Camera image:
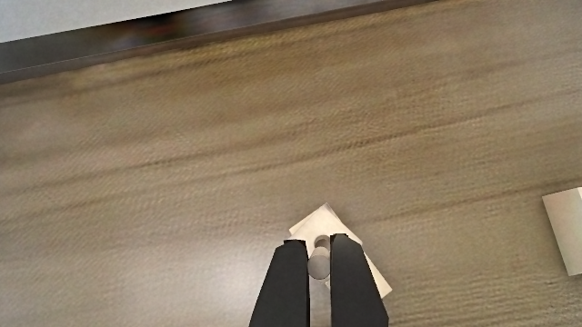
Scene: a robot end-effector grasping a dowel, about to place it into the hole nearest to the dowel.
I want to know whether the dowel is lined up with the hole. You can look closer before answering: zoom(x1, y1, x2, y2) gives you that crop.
zoom(250, 210, 350, 310)
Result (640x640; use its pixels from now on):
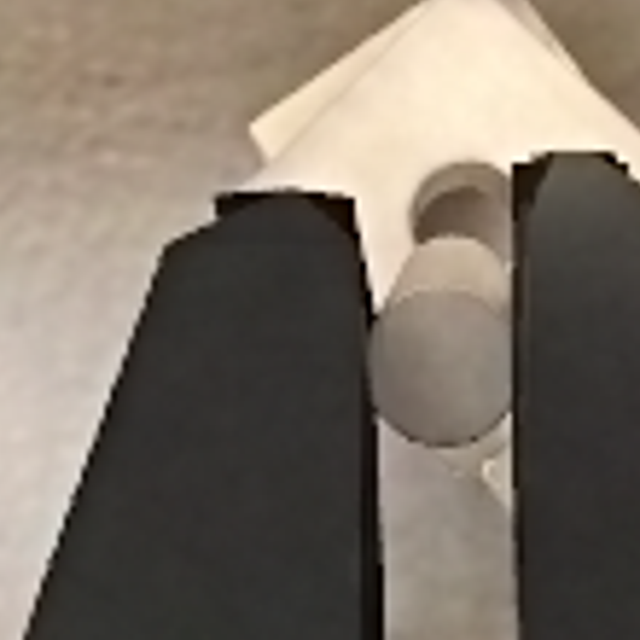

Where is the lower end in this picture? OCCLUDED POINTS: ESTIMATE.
(453, 296)

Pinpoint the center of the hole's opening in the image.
(469, 219)

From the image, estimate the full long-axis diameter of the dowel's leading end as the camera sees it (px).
122 px

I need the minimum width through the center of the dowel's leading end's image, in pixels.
117 px

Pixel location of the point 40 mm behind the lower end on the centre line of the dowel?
(443, 352)

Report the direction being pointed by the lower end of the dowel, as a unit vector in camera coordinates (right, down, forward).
[0.10, 0.17, 0.98]

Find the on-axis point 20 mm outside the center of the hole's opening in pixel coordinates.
(474, 189)

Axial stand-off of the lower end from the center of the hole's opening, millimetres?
Hard to tell from nearly end-on: roughly 0 to 21 mm. A side view would settle it.

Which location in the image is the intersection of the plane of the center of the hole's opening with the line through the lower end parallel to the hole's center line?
(452, 300)

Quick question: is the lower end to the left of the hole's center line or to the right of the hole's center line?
left

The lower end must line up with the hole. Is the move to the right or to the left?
right

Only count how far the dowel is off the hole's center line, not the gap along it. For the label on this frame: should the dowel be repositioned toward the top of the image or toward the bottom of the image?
Top

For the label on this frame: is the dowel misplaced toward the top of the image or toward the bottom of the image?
Bottom

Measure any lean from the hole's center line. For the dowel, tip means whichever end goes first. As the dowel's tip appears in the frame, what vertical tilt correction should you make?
Tip tilted down

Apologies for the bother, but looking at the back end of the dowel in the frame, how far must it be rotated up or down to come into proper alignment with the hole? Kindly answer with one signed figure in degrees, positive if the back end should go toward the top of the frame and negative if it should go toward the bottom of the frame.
+9°

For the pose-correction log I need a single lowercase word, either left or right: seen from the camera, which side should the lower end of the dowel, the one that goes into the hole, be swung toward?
left

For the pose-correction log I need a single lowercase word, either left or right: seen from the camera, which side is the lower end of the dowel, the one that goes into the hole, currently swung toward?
right
